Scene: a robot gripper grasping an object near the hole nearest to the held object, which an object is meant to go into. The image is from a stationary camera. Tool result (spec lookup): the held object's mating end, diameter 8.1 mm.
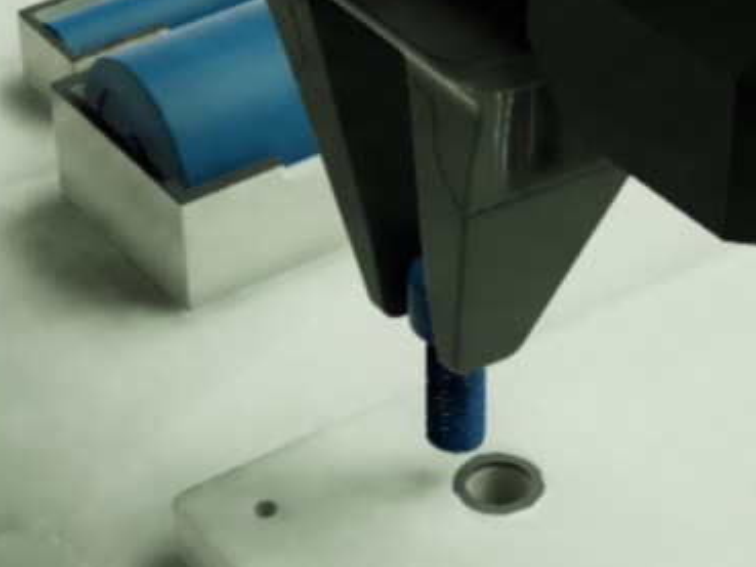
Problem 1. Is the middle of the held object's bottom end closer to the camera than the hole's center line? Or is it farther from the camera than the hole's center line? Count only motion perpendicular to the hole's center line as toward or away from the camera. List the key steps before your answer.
Lower end at (455, 436), hole at (498, 483)
Gap along the axis ≈ 6.5 mm
Pushed straight in, it lands at (456, 472)
Its miss has a component of 10.7 px farther from the camera
Scale that way ≈ 4.74 px/mm
Offset = 10.7 / 4.74 = 2.3 mm
Answer: Farther
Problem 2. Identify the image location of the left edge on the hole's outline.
(465, 483)
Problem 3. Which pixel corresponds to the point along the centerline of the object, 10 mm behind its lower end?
(455, 379)
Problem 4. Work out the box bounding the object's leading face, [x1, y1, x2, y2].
[426, 417, 485, 455]
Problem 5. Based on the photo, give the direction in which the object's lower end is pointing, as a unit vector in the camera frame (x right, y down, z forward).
[0.01, 0.80, 0.59]
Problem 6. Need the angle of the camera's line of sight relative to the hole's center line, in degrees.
49 degrees
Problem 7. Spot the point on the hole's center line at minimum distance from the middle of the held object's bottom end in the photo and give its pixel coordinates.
(498, 447)
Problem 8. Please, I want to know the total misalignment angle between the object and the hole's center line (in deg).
1 degree
